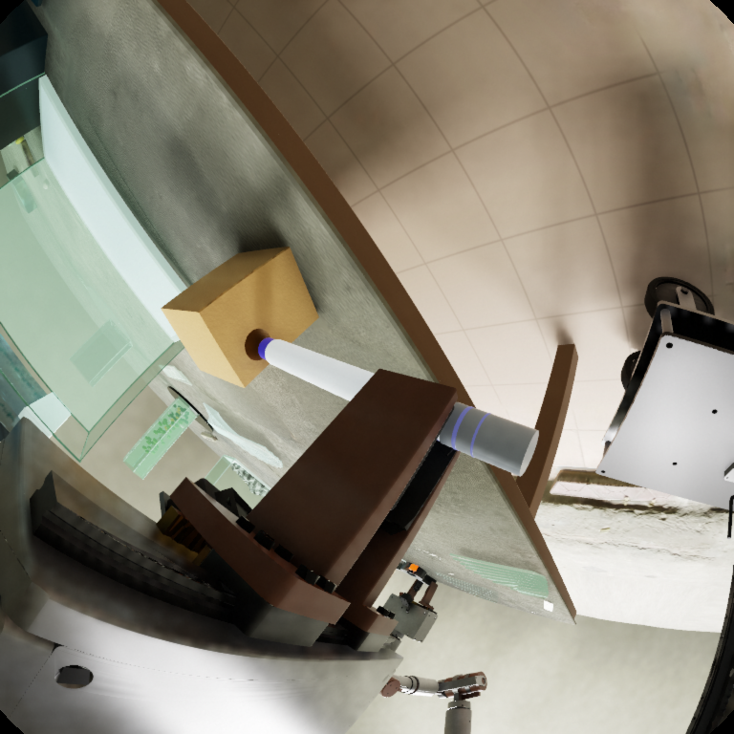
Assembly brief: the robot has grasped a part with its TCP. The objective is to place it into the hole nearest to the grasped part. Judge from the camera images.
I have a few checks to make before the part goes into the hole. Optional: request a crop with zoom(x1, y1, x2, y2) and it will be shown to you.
zoom(220, 280, 360, 420)
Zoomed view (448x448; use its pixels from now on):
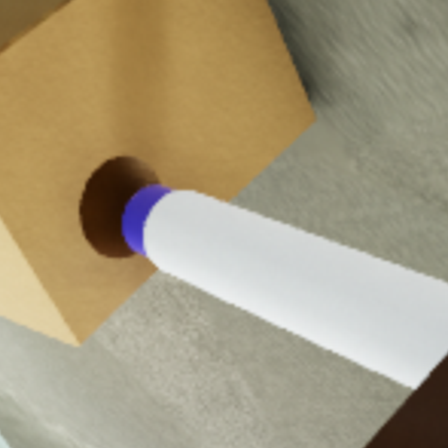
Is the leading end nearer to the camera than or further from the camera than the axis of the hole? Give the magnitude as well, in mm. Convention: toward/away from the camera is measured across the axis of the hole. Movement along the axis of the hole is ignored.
further, 3 mm
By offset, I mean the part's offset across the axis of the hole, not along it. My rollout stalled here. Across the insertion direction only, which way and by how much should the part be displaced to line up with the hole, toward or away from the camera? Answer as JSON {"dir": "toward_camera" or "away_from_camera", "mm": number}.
{"dir": "toward_camera", "mm": 3}
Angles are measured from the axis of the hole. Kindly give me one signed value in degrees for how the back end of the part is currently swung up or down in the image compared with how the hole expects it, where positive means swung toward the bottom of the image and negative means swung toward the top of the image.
+5.5°
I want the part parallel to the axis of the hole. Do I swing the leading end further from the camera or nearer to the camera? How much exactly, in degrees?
nearer, 3.8 degrees
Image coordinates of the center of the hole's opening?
[122, 207]
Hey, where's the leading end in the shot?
[151, 219]
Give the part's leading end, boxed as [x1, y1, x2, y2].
[120, 184, 180, 254]
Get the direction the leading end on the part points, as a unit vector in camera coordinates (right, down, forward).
[-0.73, -0.25, 0.63]
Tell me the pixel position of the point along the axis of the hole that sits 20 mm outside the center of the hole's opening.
[201, 224]
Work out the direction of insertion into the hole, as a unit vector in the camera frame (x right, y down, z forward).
[-0.79, -0.17, 0.58]
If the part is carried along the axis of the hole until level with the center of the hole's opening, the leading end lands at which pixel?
[138, 216]
